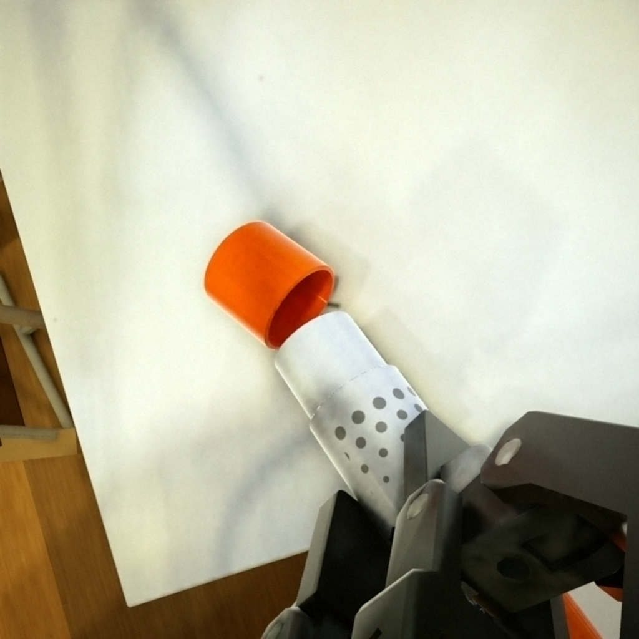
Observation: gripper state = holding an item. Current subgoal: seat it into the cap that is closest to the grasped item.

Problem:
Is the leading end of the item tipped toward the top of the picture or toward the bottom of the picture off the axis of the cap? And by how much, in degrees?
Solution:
15 degrees up

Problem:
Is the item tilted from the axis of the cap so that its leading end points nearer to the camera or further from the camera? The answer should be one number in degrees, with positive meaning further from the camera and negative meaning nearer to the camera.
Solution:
3

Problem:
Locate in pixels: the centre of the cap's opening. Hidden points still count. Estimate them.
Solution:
(301, 309)

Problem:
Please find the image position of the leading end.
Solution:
(313, 341)

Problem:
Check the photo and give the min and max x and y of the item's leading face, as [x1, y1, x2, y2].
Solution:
[274, 311, 350, 370]

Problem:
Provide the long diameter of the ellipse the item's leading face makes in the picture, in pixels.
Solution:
89

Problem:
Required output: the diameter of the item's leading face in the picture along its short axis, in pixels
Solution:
36

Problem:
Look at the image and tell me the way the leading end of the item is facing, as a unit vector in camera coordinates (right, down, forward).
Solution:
[-0.54, -0.73, 0.42]

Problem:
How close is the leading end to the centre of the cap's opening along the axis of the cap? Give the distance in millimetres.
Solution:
7.9 mm

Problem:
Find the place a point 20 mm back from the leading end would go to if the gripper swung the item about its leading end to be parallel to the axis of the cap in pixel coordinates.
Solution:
(371, 387)

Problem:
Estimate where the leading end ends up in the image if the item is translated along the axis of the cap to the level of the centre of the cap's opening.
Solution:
(291, 324)
